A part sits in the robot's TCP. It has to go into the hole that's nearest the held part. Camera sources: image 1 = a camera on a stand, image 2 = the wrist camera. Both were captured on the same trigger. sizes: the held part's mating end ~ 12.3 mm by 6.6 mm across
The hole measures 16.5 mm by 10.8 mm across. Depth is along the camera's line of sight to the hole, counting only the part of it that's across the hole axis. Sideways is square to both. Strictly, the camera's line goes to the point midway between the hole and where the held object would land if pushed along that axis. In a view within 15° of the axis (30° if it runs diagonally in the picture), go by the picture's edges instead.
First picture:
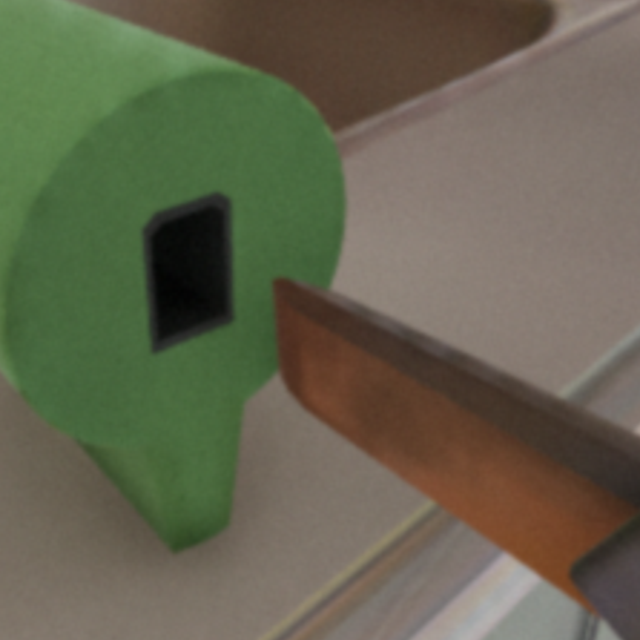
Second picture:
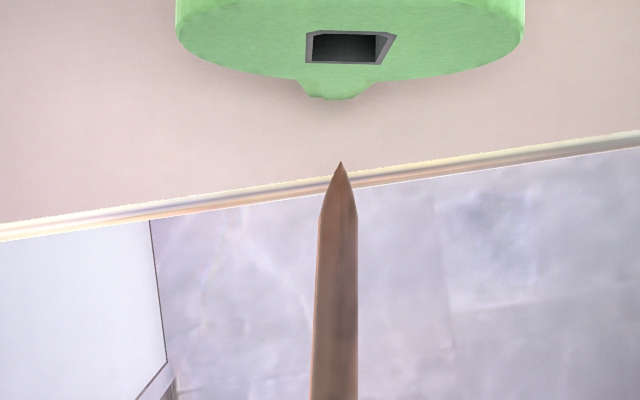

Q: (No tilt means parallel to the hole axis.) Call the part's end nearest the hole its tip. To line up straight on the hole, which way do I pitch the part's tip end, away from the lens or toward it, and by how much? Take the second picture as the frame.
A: Toward the lens, 6°

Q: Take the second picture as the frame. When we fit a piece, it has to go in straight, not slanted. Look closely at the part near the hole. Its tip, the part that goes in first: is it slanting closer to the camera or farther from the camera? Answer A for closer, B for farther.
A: B

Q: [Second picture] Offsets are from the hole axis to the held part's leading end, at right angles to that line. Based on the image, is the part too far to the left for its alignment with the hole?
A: Yes

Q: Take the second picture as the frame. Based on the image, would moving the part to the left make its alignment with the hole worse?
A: Yes

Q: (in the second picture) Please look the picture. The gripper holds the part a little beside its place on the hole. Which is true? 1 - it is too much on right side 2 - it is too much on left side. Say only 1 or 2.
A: 2

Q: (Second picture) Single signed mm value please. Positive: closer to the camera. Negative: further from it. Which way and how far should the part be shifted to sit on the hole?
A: -2.7

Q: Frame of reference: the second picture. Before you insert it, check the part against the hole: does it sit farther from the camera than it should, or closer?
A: Closer

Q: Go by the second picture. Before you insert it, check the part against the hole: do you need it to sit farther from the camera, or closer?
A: Farther
